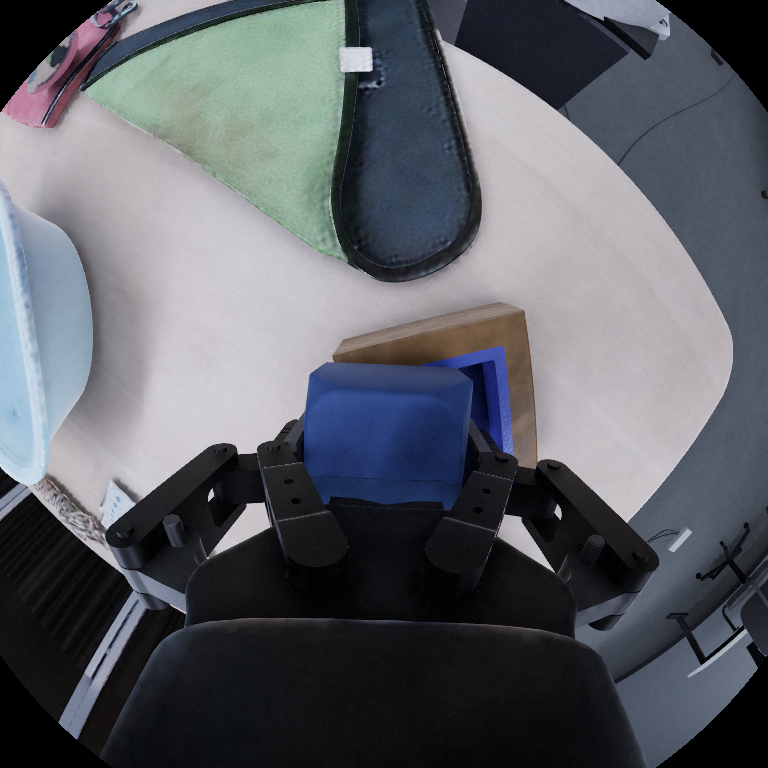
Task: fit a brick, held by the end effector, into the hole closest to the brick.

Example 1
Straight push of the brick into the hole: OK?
No. Swing the brick's back end 8.3° away from the viewer, pivoting on its leading end. Turn it 17.1° anticlockwise, as seen from its back end. Move the brick 29 mm to the right and 11 mm away from the viewer. Then slide it straight in.
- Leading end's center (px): [388, 429]
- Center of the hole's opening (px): [443, 432]
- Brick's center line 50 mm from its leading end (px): [387, 476]
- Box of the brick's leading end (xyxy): [324, 361, 457, 488]
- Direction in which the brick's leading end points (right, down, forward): [0.02, -0.20, 0.98]
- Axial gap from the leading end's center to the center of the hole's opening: 8 mm
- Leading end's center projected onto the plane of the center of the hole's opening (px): [388, 422]
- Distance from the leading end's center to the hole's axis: 31 mm
